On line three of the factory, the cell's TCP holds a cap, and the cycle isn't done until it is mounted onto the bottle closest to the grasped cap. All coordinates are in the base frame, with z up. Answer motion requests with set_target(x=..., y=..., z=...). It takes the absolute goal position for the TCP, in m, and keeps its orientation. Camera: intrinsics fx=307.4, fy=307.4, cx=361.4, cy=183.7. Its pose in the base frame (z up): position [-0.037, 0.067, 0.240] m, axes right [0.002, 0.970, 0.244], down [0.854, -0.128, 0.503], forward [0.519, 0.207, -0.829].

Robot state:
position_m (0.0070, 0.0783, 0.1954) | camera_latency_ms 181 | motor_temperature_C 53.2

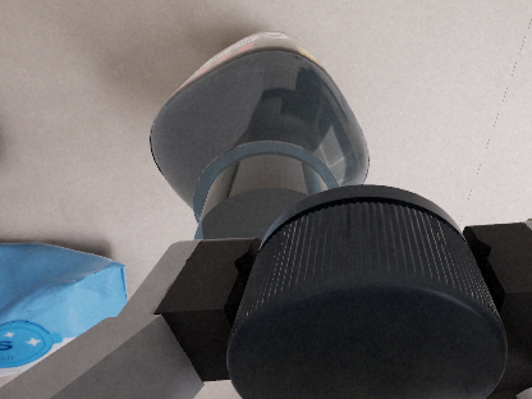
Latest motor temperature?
53.2 C
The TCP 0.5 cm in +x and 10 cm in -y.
set_target(x=0.0120, y=-0.0217, z=0.1954)
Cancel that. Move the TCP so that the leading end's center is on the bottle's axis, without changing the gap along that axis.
set_target(x=0.0123, y=0.0607, z=0.1954)
